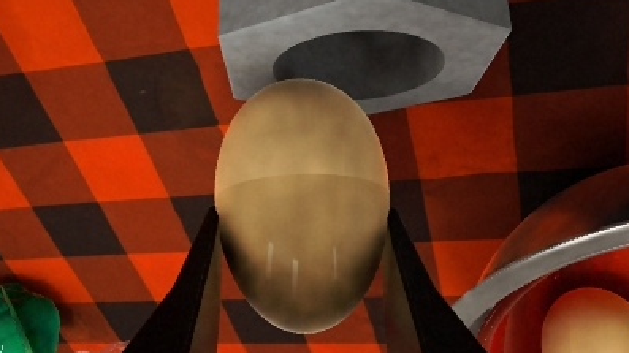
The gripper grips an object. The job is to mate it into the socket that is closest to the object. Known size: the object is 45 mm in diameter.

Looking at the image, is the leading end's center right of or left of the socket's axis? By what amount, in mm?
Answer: Left, 16 mm

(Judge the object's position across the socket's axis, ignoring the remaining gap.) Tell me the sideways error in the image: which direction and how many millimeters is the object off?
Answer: Left, 16 mm

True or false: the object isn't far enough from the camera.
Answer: False
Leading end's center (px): (298, 83)
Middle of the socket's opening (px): (357, 69)
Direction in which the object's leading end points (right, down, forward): [-0.03, -0.94, 0.35]
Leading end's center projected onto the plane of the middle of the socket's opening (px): (298, 78)
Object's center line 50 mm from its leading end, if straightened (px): (302, 269)
